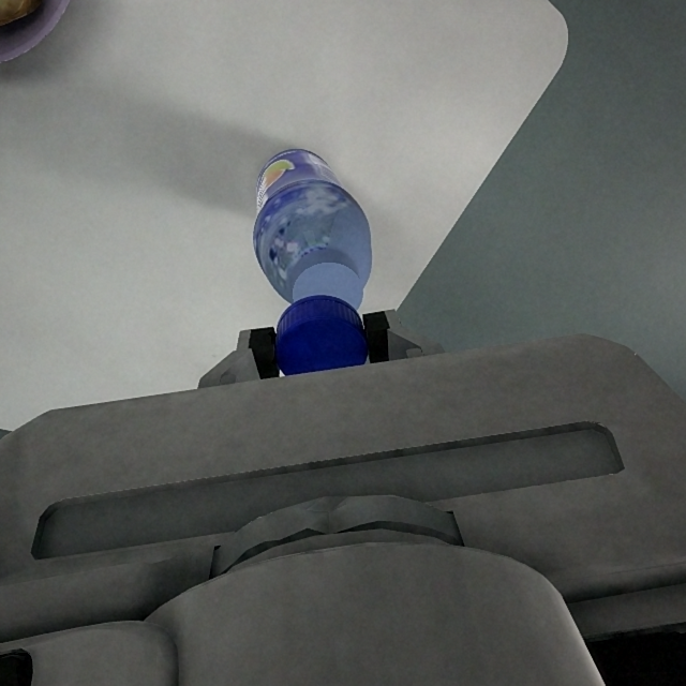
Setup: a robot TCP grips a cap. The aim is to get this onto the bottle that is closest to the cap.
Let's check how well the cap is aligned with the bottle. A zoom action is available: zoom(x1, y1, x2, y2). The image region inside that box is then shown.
zoom(240, 220, 410, 390)
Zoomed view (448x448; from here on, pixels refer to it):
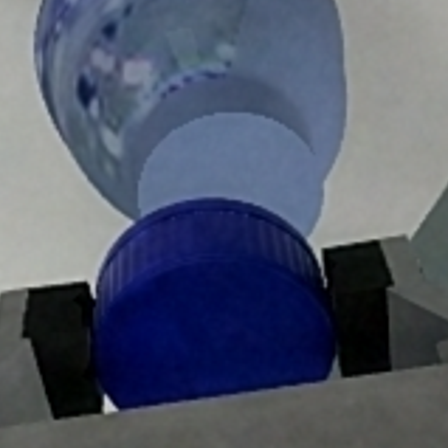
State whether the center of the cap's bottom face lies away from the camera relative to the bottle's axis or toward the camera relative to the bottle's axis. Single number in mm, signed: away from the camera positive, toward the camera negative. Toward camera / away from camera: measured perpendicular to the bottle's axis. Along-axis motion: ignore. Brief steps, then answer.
Leading end at (210, 298), bottle at (232, 197)
Gap along the axis ≈ 17.2 mm
Pushed straight on, it lands at (200, 249)
Its miss has a component of 42.6 px away from the camera
Scale that way ≈ 4.66 px/mm
Offset = 42.6 / 4.66 = 9.1 mm
Answer: 9.1
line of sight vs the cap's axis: 34°
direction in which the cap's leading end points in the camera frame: [-0.11, -0.57, 0.81]
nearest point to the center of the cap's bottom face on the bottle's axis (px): (245, 243)
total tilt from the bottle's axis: 3°
